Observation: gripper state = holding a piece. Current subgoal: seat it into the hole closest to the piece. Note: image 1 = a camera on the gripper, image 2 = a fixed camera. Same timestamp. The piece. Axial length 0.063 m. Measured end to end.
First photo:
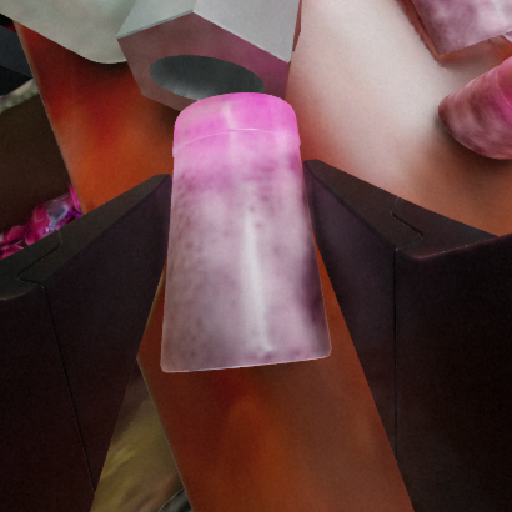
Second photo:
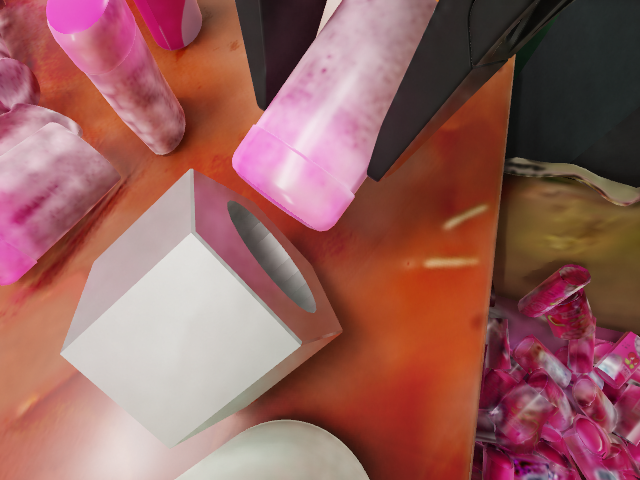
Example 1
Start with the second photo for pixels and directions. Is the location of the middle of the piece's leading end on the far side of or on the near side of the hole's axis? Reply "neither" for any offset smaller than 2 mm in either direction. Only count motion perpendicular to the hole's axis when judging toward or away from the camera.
far side
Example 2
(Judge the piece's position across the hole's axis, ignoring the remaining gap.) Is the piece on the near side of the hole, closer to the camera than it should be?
No
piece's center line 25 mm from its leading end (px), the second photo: (324, 130)
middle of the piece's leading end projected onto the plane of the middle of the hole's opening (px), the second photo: (250, 222)
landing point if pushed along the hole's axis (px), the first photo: (240, 85)
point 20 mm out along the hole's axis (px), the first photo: (188, 133)
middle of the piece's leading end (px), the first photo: (234, 108)
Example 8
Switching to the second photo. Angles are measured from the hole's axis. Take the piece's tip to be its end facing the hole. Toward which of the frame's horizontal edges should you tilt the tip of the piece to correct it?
Toward the top edge
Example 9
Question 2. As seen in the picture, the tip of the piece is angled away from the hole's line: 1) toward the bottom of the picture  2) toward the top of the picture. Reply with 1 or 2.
1
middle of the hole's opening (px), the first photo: (205, 81)
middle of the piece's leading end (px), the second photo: (273, 202)
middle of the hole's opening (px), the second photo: (272, 253)
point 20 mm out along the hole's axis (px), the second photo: (325, 207)
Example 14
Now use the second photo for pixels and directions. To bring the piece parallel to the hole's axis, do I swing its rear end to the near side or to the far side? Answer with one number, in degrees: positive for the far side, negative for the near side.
-6.1
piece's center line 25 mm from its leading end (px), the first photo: (238, 185)
